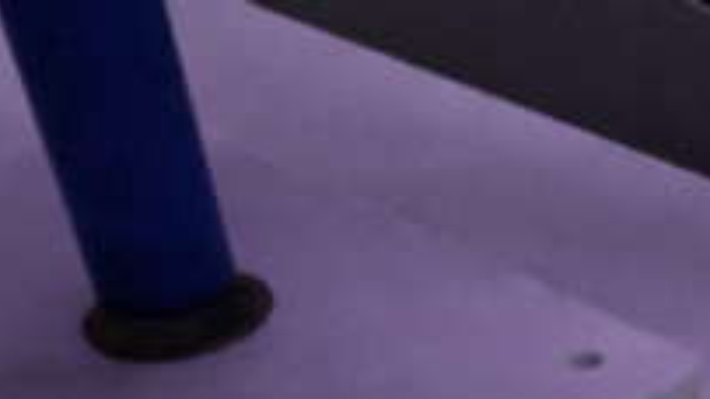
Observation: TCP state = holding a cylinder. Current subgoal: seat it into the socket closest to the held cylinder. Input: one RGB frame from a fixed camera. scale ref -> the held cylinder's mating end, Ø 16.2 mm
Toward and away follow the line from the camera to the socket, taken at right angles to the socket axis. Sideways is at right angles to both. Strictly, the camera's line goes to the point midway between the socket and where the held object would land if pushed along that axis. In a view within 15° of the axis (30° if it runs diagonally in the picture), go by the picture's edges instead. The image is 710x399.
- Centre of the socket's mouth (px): (179, 312)
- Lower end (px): (169, 291)
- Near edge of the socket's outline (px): (190, 347)
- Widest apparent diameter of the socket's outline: 151 px
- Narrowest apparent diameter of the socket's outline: 69 px
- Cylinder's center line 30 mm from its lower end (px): (88, 25)
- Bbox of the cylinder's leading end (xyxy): [97, 259, 239, 326]
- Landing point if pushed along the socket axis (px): (174, 307)

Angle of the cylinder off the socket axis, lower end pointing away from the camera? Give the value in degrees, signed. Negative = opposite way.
1

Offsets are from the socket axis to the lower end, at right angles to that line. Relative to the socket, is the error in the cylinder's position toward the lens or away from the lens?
Away from the lens

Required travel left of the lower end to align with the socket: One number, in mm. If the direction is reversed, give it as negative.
-0.3

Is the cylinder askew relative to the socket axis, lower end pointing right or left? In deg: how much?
Left, 1 deg
